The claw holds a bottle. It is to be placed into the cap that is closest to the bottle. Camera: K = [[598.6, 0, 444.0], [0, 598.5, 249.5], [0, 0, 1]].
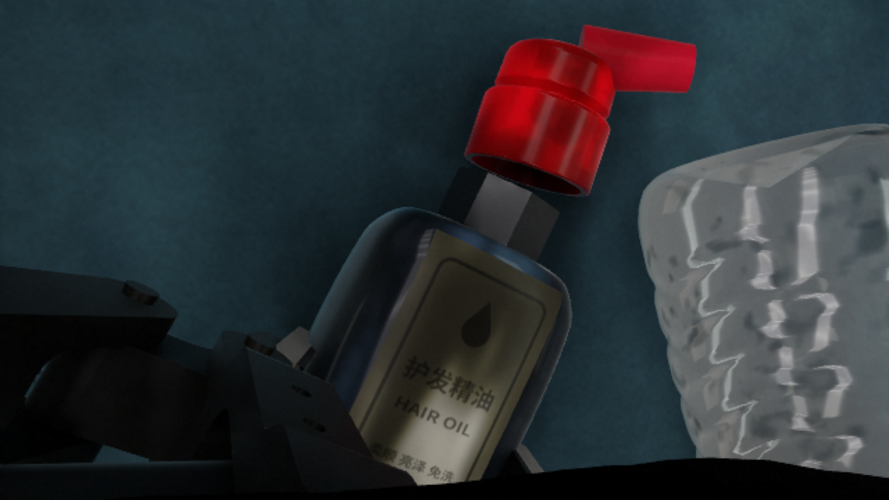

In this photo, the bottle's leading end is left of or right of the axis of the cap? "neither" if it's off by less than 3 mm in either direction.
neither
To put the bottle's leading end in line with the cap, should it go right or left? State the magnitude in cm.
right, 0.24 cm
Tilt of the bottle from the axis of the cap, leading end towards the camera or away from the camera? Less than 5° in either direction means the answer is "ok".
ok
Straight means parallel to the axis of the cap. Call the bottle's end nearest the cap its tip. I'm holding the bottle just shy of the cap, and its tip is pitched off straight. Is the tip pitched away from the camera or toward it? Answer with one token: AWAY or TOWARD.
AWAY
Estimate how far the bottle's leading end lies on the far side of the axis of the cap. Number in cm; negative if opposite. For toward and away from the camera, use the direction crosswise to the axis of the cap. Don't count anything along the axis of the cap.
-0.87
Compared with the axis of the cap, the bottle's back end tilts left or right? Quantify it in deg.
left, 7°
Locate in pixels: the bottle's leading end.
x=509, y=193
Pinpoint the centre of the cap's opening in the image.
x=525, y=175
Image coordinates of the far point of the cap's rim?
x=522, y=183
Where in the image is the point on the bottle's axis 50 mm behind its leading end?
x=412, y=392
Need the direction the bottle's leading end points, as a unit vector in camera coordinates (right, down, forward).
[0.44, -0.90, 0.05]
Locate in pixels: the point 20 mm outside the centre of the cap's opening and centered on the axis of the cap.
x=499, y=254
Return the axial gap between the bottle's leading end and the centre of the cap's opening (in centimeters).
0.64 cm
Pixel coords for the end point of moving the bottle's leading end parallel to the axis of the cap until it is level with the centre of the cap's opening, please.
x=518, y=166
